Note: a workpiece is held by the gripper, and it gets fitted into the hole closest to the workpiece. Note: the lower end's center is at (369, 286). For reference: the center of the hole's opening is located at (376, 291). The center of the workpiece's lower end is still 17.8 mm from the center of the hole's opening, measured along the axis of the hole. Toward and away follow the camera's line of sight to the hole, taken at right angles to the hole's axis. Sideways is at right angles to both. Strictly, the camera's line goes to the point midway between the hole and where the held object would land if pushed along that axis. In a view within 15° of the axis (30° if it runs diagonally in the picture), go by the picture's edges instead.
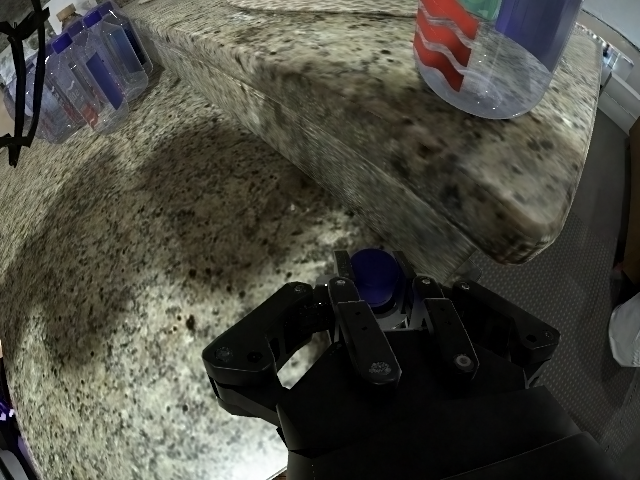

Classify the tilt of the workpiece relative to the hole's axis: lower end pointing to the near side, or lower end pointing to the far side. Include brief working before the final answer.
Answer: If it were straight, the workpiece would be seen about 17° from end-on
It's seen about 36° from end-on
Its tail end leans 36 - 17 = 19° to the far side, so its lower end points to the near side
Answer: Near side
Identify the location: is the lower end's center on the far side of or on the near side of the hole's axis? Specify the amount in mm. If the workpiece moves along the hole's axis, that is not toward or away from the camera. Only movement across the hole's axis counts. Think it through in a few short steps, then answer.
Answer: Lower end at (369, 286), hole at (376, 291)
Gap along the axis ≈ 17.8 mm
Pushed straight in, it lands at (367, 294)
Its miss has a component of 5.7 px to the near side
Scale that way ≈ 1.46 px/mm
Offset = 5.7 / 1.46 = 3.9 mm
Answer: 3.9 mm to the near side
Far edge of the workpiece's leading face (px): (376, 269)
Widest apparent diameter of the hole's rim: 46 px
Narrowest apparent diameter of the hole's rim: 44 px
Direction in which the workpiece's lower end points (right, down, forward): [0.00, 0.70, 0.71]
